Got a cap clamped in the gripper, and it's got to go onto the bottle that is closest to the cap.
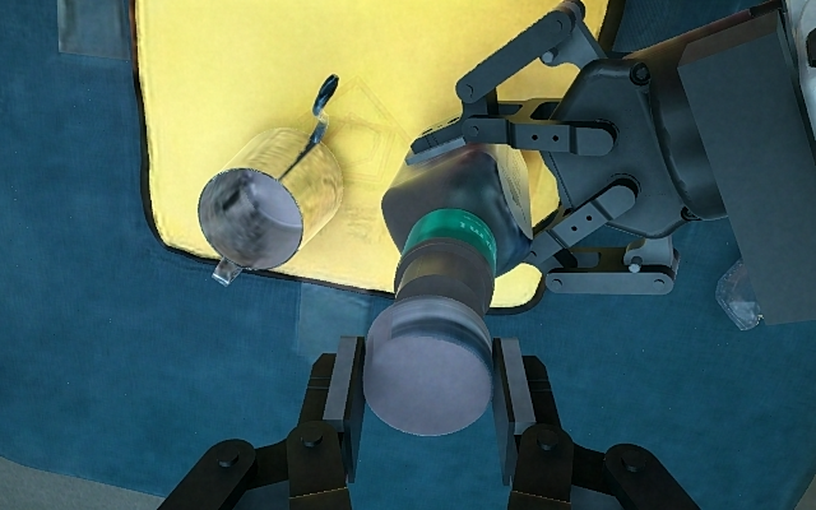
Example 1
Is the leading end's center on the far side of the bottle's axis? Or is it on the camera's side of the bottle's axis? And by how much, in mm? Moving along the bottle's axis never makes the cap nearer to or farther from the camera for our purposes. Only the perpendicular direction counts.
camera's side, 0.5 mm
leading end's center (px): (428, 346)
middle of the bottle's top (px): (437, 315)
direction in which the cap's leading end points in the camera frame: [0.03, -0.49, 0.87]
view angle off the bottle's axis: 31°
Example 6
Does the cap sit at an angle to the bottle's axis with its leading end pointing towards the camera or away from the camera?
towards
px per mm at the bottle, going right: 2.9
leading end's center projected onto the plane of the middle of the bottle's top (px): (436, 314)
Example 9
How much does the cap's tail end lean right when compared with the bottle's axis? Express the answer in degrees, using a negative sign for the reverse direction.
8
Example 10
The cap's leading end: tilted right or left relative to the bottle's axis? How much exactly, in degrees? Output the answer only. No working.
left, 8°
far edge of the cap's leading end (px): (417, 393)
